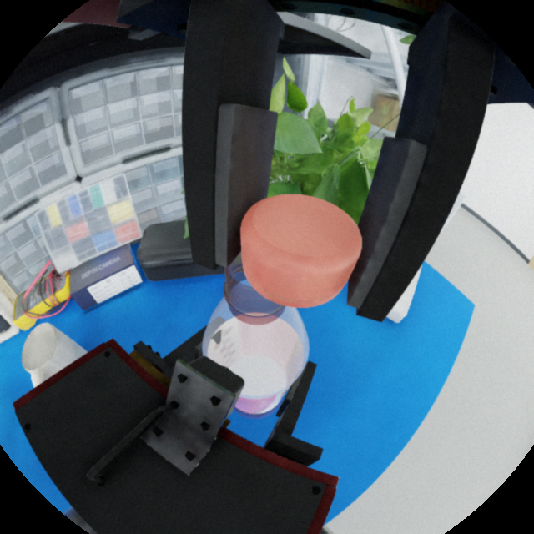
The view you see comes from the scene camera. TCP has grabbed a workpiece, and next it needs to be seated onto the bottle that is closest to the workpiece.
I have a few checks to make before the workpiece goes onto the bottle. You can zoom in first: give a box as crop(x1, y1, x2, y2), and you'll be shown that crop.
crop(150, 190, 400, 440)
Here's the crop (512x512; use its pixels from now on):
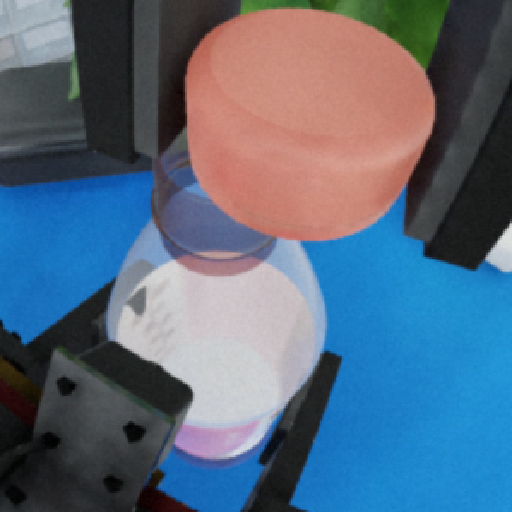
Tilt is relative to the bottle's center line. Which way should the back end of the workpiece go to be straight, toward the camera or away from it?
Away from the camera, by 2°.
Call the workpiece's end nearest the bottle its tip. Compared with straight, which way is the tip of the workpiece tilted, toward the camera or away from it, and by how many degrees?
Away from the camera, 2°
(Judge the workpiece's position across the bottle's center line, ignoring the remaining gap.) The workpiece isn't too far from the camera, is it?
No, it isn't.
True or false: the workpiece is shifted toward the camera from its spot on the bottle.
True
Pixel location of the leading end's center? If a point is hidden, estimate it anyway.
[298, 151]
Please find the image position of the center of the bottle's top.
[222, 151]
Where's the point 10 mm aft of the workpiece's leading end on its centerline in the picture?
[310, 95]
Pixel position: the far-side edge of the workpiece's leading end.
[299, 85]
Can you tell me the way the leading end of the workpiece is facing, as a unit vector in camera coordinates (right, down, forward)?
[-0.06, 0.68, 0.73]
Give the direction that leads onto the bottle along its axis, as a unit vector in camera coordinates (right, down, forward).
[-0.06, 0.70, 0.71]
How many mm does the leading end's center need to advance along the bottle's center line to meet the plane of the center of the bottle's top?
15.2 mm
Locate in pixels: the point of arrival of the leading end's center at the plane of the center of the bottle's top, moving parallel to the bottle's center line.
[284, 218]
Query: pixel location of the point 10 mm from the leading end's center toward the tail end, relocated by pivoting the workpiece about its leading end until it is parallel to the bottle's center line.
[310, 93]
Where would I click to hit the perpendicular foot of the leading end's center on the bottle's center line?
[224, 84]
